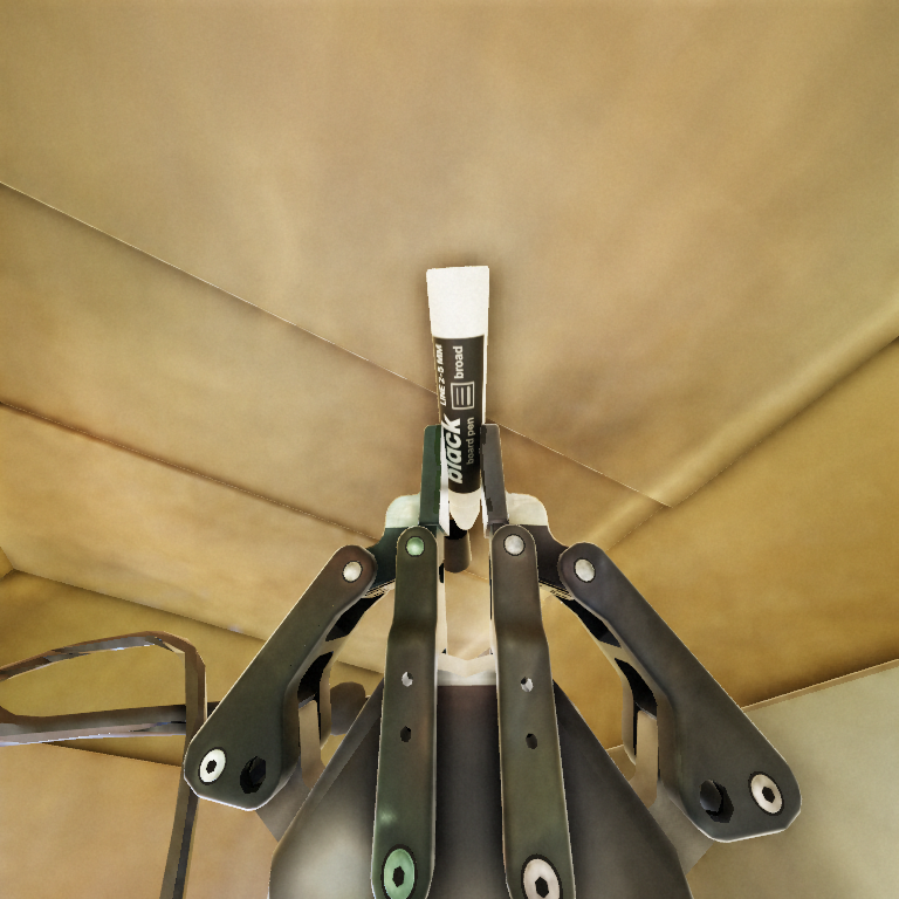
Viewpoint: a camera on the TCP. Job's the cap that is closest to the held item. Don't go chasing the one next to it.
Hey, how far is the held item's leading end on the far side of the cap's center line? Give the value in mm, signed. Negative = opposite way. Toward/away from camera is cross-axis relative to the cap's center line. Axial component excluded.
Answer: -4
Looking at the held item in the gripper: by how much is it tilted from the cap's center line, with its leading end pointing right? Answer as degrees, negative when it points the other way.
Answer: 1
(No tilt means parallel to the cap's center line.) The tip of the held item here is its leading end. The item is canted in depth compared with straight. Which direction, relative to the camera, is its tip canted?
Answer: Away from the camera
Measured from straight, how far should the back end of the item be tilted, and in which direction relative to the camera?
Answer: 4°, away from the camera
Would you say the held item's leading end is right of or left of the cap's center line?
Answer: Right
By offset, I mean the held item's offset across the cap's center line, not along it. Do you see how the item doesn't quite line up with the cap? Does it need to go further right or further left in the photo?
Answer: It needs to go further left.
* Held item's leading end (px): (465,523)
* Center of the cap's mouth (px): (453,529)
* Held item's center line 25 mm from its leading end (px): (464,486)
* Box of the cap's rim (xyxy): [440, 519, 467, 540]
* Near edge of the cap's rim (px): (453,540)
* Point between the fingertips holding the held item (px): (462,437)
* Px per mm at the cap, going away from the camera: 1.4
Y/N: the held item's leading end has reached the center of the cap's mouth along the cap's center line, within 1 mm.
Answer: No
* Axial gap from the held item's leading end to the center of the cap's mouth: 8 mm
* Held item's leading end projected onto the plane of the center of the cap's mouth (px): (465,534)
